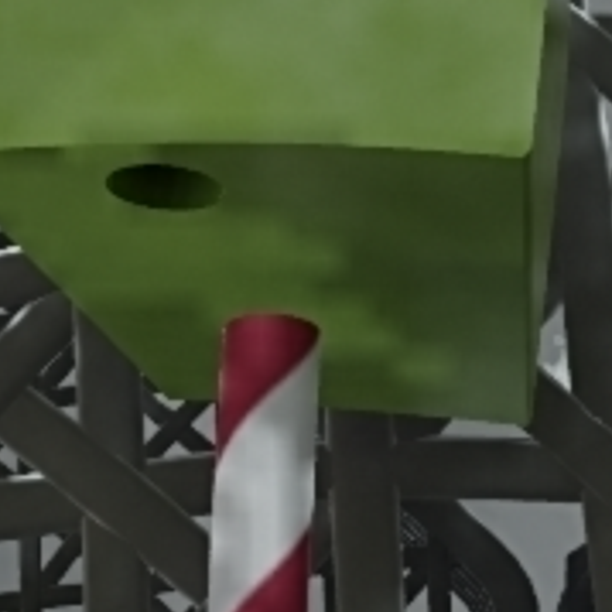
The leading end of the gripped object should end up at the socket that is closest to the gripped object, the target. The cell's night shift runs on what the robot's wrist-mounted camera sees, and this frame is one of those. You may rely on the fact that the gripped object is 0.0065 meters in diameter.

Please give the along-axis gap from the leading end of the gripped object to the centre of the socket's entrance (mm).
6.7
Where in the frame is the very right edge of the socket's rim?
(225, 194)
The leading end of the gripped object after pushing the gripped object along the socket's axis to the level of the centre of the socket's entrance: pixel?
(283, 243)
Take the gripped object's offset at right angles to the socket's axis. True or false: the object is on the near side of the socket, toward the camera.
False
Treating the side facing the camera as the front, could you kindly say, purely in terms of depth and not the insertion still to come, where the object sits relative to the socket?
Behind it
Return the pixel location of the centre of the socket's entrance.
(164, 188)
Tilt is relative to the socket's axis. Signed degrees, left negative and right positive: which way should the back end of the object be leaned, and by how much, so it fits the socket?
-3.7°
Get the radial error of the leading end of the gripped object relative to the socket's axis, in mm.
11.3
